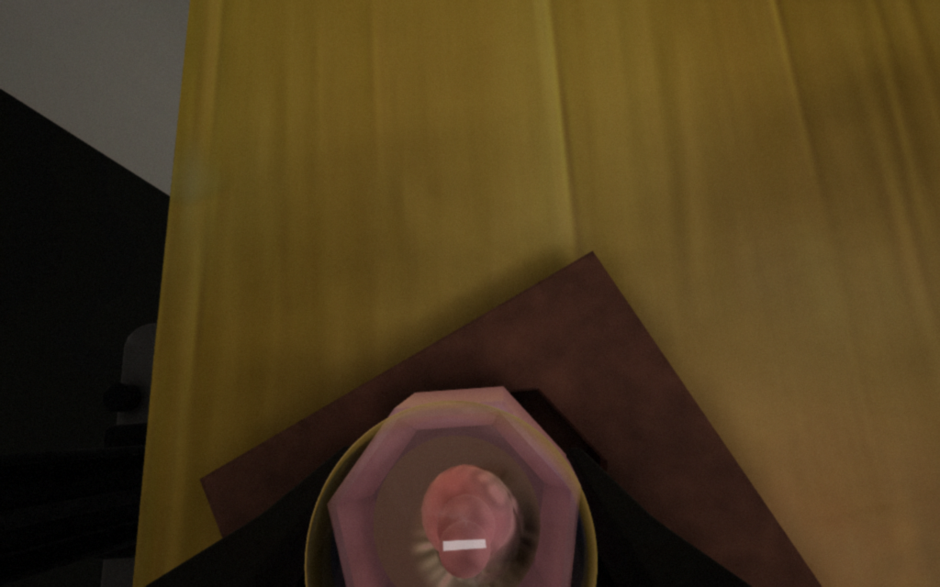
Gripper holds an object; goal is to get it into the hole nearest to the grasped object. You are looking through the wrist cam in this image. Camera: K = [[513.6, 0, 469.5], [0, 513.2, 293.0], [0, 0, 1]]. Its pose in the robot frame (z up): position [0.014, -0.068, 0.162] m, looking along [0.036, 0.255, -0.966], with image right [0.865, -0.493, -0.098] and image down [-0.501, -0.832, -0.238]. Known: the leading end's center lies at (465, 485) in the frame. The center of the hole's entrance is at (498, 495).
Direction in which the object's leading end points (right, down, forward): [0.02, 0.20, 0.98]

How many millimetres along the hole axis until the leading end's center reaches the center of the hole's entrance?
Hard to tell from nearly end-on: probably 0 to 11 mm. A side view would help.
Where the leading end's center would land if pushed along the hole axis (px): (466, 484)

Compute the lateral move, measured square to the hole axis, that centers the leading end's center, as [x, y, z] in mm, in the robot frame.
[5.5, -5.8, 0.0]

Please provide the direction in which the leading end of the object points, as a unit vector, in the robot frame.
[-0.05, 0.07, -1.00]

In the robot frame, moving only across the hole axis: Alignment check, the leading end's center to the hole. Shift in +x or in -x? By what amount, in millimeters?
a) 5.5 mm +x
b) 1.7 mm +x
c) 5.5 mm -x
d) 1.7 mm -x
a

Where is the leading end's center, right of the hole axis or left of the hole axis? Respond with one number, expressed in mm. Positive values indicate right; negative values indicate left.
-7.7

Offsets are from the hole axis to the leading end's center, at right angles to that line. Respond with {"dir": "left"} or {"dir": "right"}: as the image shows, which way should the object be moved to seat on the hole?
{"dir": "right"}

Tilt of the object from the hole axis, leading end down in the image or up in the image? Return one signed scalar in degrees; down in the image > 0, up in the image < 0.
-2

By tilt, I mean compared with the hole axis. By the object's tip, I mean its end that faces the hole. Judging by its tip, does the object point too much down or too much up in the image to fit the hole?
up

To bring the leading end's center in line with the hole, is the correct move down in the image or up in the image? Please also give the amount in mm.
2.4 mm down

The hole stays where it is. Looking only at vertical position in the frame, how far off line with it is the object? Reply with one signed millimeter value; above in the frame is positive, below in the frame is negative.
+2.4 mm
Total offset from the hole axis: 8.0 mm
